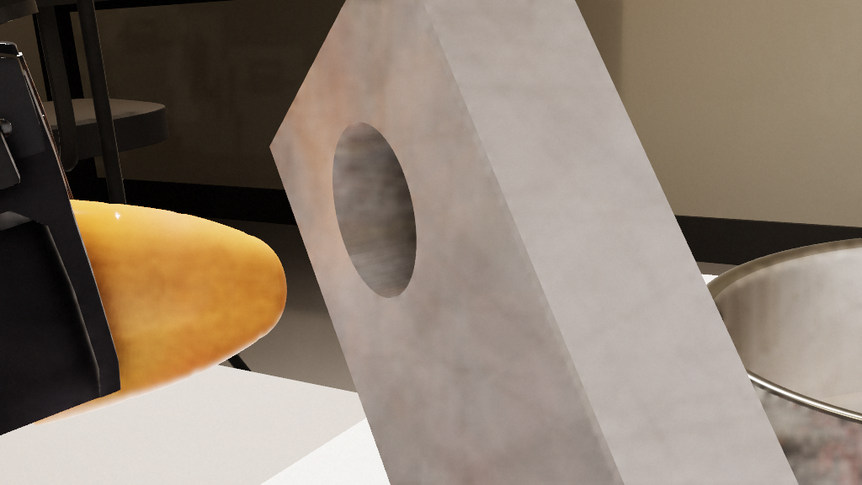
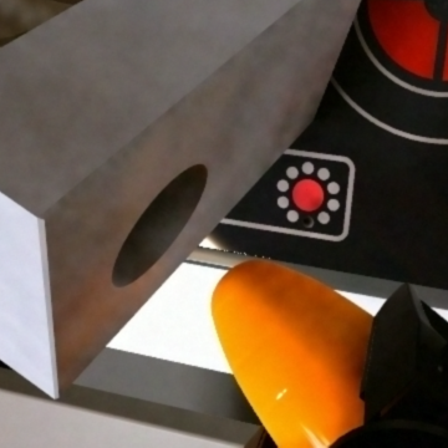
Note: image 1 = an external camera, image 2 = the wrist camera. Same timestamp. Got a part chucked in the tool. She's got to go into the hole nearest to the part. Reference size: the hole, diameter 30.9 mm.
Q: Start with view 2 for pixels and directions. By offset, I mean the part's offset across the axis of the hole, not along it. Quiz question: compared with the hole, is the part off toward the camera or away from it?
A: Away from it

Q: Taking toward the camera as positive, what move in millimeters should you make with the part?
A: 13.1 mm

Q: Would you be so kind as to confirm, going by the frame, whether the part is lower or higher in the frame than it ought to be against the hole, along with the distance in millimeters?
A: Lower, 0.9 mm

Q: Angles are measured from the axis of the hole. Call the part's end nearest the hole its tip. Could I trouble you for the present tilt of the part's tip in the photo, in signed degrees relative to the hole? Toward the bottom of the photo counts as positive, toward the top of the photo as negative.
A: -11°

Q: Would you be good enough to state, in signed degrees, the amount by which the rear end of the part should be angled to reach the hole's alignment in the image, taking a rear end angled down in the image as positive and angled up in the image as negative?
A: -11°

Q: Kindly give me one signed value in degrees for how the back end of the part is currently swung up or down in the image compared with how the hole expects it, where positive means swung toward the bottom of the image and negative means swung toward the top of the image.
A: +11°
